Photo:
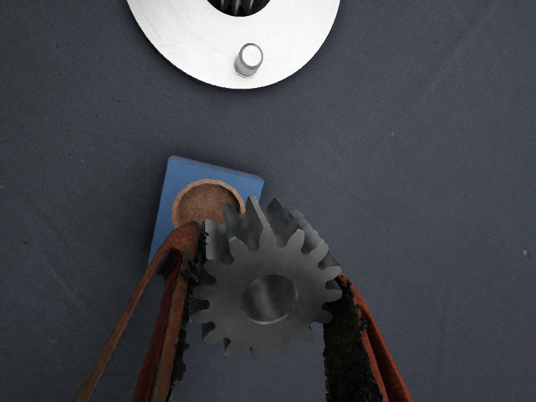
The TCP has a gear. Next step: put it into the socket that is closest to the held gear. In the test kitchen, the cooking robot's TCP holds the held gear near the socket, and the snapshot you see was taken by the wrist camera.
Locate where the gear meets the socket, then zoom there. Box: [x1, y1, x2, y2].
[160, 60, 410, 310]
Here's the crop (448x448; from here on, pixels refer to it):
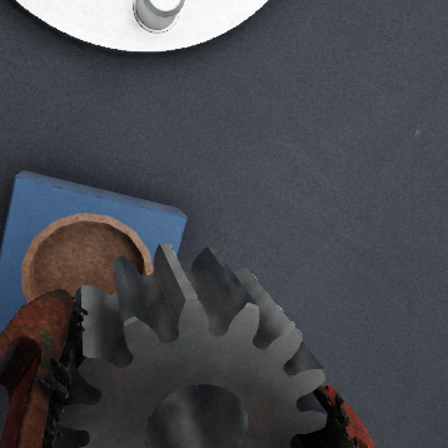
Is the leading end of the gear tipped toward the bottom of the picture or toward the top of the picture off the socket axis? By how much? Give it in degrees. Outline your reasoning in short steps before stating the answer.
Leading end at (169, 347)
20 mm back along its center line: (190, 409)
If it were straight, that would be at (186, 398)
The difference has a component of 11.8 px toward the bottom of the picture
At about 5.78 px/mm, that's 11.8 / 5.78 = 2.0 mm
Its tail end leans asin(2.0 / 20) = 6° that way, so its leading end points toward the top of the picture
=> 6° up
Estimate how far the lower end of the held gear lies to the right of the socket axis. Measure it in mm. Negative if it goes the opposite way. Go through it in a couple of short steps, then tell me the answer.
Leading end at (169, 347), socket at (88, 277)
Gap along the axis ≈ 100.8 mm
Pushed straight in, it lands at (134, 238)
Its miss has a component of 47.4 px to the right
Scale that way ≈ 2.72 px/mm
Offset = 47.4 / 2.72 = 17.4 mm
=> 17.4
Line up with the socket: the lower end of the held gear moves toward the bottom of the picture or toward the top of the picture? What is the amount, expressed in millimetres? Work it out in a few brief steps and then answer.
Leading end at (169, 347), socket at (88, 277)
Gap along the axis ≈ 100.8 mm
Pushed straight in, it lands at (134, 238)
Its miss has a component of 37.5 px toward the top of the picture
Scale that way ≈ 2.61 px/mm
Offset = 37.5 / 2.61 = 14.4 mm
=> 14.4 mm down
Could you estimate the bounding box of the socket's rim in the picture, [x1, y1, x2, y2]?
[29, 220, 145, 331]
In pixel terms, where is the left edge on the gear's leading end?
(55, 357)
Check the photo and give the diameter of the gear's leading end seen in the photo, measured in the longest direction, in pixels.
222
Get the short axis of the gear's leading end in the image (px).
192
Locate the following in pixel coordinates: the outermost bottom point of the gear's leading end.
(168, 438)
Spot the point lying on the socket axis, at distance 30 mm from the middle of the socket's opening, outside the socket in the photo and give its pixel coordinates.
(87, 303)
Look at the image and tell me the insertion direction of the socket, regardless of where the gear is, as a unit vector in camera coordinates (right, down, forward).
[-0.17, -0.23, 0.96]
